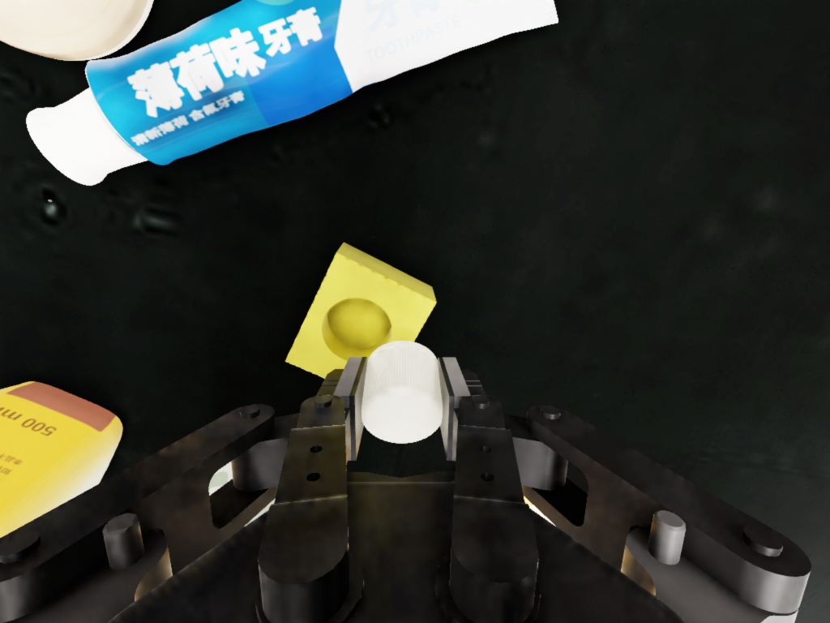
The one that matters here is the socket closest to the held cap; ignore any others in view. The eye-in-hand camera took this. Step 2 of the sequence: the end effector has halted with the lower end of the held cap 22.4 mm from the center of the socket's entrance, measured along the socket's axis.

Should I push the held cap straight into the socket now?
Not yet. Swing the held cap's tail end 13 degrees toward the viewer, pivoting on its leading end. Move the held cap 20.7 mm to the left and 4.9 mm toward the viewer. Then push it straight in.
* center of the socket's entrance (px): x=357, y=330
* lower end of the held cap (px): x=402, y=369
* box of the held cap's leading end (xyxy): [366, 340, 438, 395]
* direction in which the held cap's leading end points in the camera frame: [-0.02, -0.55, 0.84]
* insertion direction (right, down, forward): [-0.04, -0.34, 0.94]
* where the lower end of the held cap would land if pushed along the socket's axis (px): x=402, y=345
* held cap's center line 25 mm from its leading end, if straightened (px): x=403, y=404
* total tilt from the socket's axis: 13 degrees
